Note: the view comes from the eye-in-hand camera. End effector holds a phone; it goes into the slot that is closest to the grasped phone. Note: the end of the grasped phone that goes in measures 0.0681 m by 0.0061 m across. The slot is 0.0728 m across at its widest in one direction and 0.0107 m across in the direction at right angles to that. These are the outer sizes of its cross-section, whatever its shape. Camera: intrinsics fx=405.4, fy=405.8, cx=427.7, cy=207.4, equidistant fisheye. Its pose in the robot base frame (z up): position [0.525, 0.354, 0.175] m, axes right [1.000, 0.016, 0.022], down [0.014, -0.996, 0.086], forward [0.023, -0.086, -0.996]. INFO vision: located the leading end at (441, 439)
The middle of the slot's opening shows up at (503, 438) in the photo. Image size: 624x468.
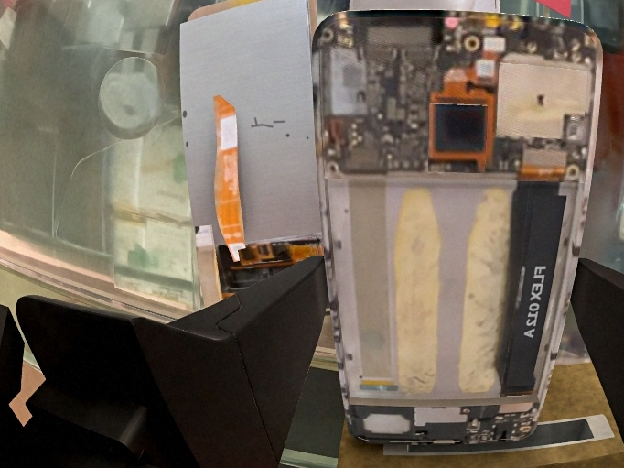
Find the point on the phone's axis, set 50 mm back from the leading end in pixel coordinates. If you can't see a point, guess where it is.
(447, 338)
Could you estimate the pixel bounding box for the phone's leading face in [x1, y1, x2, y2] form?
[358, 429, 523, 443]
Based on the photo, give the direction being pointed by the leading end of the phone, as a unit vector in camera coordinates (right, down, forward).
[-0.02, 0.94, 0.34]
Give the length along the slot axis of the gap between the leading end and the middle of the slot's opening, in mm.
2.3 mm
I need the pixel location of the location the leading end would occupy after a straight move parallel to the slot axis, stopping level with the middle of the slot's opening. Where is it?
(441, 442)
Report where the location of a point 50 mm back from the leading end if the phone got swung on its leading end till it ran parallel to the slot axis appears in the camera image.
(448, 337)
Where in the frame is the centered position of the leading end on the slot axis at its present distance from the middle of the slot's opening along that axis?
(503, 434)
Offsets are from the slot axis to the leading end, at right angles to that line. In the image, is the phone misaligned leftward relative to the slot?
Yes
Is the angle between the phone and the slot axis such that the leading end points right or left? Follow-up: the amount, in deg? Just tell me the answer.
0 deg
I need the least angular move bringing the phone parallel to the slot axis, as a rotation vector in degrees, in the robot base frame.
[0, 0, 0]
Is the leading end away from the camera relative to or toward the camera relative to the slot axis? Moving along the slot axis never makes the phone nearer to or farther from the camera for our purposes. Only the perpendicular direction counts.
toward
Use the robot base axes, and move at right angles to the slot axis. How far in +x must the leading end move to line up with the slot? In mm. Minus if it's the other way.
23.6
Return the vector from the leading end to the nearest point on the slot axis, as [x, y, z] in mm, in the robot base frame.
[23.6, 0.2, -0.9]
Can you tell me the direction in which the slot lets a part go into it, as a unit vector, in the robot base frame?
[0.00, -0.97, -0.26]
